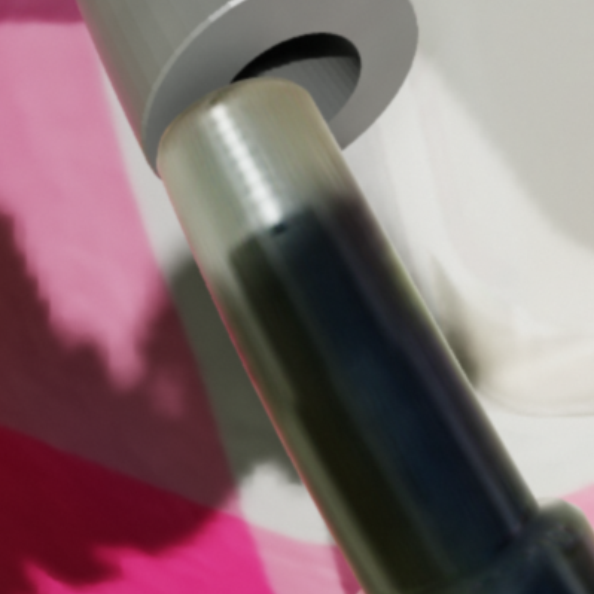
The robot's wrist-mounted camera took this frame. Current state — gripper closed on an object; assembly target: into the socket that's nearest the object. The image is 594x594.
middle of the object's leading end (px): (231, 127)
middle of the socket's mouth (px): (290, 97)
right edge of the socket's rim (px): (359, 54)
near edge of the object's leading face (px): (201, 92)
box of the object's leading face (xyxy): [152, 71, 306, 175]
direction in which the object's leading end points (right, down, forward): [-0.47, -0.87, 0.17]
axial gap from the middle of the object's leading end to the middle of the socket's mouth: 3 mm
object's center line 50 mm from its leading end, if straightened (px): (457, 488)
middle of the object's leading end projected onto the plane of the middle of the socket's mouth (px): (221, 111)

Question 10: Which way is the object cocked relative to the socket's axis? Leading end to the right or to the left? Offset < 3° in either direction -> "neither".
right

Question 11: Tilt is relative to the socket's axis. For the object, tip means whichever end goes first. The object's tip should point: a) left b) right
a

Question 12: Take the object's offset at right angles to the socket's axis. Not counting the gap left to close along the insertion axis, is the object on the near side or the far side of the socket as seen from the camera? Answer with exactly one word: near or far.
near

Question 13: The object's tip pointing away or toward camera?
toward

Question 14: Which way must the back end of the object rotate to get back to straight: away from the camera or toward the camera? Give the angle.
Toward the camera, 7°
